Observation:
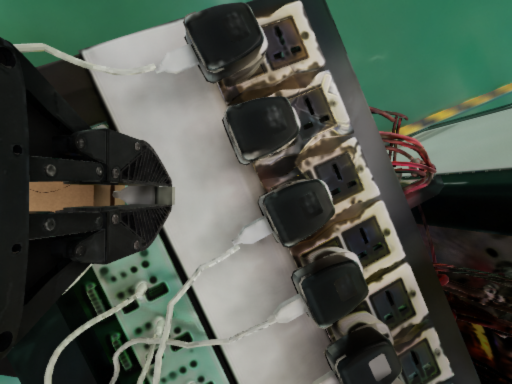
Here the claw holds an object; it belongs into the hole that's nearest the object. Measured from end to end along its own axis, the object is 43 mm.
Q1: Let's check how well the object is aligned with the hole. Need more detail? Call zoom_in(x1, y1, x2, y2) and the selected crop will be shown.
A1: zoom_in(90, 120, 220, 250)
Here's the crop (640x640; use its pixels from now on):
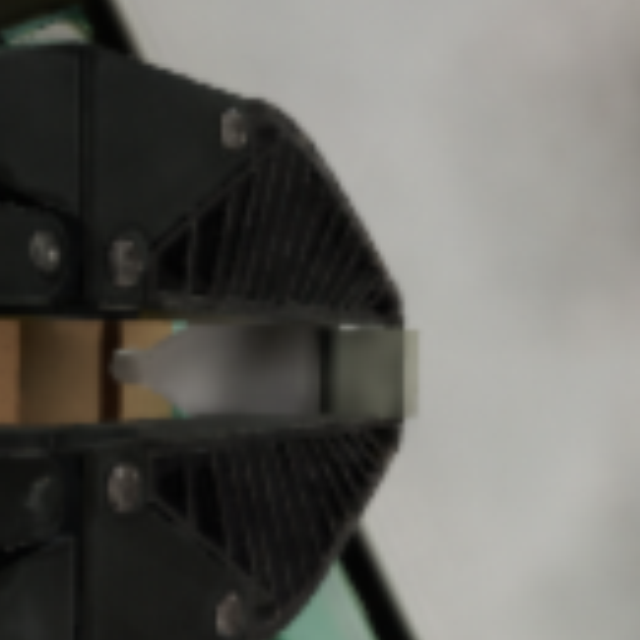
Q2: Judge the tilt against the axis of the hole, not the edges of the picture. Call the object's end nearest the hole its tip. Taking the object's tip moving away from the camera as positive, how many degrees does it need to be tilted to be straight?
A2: -22°
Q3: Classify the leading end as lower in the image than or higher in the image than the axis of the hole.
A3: Higher
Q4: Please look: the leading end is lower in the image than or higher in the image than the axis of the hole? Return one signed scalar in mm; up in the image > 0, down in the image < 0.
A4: 1.7
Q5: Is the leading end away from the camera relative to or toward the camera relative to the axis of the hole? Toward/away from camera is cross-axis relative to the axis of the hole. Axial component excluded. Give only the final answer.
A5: Toward
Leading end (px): (121, 366)
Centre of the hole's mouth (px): (111, 378)
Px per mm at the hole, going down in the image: 6.8
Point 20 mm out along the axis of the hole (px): (256, 379)
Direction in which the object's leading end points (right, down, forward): [-0.99, -0.02, 0.14]
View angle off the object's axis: 55°
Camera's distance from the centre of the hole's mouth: 22.6 cm
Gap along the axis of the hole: 3.6 mm
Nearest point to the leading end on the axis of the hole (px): (137, 378)
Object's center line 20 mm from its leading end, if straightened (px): (273, 368)
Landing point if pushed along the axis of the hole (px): (93, 366)
